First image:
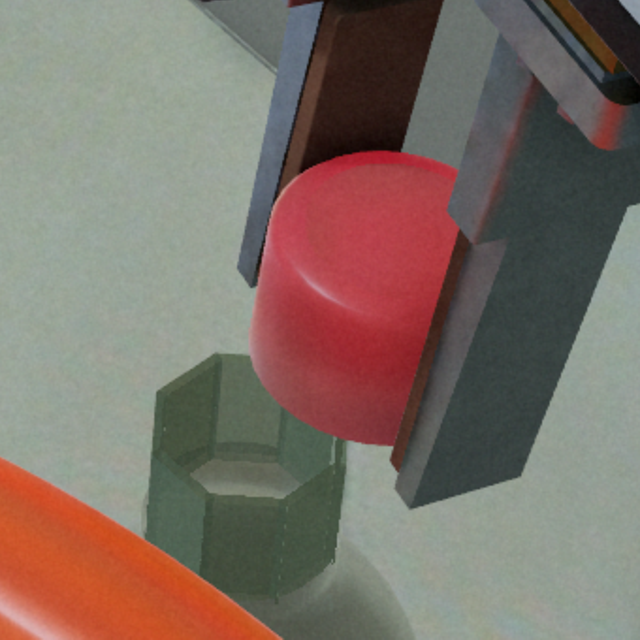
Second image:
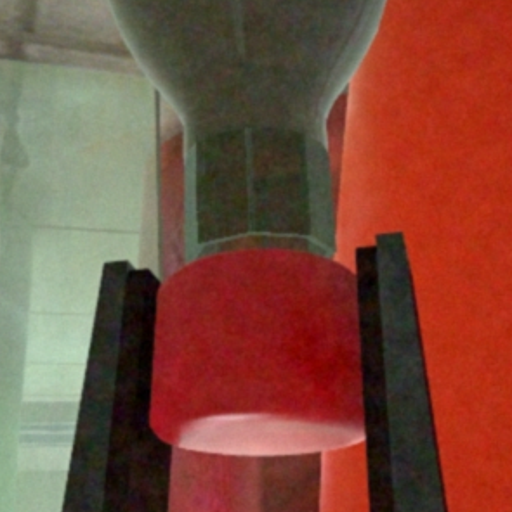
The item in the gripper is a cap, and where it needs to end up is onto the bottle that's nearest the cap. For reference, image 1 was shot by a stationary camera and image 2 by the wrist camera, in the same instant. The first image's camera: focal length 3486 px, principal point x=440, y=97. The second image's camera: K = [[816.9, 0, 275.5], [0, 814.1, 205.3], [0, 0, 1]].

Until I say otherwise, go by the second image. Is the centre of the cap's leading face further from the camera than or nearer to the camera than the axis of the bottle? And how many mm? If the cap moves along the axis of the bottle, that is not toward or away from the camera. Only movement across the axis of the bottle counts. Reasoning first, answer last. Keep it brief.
The second image: leading end at x=263, y=285, bottle at x=260, y=257
The first image: leading end at x=372, y=362, bottle at x=250, y=429
Let g be the gap along the axis, d the offset away from the second image's camera, and s the offset to the right in the second image
s ≈ 0.3 mm
In the second image it looks 4.2 mm out along the axis: 0.95 g + 0.32 d = 4.2
In the first image it looks 14.2 mm across the axis (right is positive): -0.94 d + 0.33 s = 14.2
Solving: g = 9.5 mm, d = -15.0 mm
=> 15.0 mm nearer
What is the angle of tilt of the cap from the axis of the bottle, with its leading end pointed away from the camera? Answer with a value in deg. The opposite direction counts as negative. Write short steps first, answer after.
If it were straight, the cap would be seen about 73° from end-on
It's seen about 69° from end-on
Its back end leans 73 - 69 = 4° nearer to the camera, so its leading end points further from the camera
=> 4
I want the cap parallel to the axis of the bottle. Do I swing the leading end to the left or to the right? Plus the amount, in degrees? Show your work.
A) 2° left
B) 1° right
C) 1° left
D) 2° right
Leading end at x=263, y=285
20 mm back along its center line: x=264, y=419
If it were straight, that would be at x=269, y=421
The difference has a component of 5.5 px to the left
At about 7.13 px/mm, that's 5.5 / 7.13 = 0.8 mm
Its back end leans asin(0.8 / 20) = 2° that way, so its leading end points to the right
=> A
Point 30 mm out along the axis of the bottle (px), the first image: x=266, y=267
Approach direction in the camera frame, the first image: [-0.10, 0.71, 0.70]
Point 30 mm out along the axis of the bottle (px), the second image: x=268, y=437
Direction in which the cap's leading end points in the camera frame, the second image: [-0.01, -0.89, 0.45]
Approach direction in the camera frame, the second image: [-0.05, -0.93, 0.38]
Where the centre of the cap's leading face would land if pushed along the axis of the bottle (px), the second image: x=261, y=226
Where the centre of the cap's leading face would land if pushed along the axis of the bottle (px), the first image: x=365, y=411
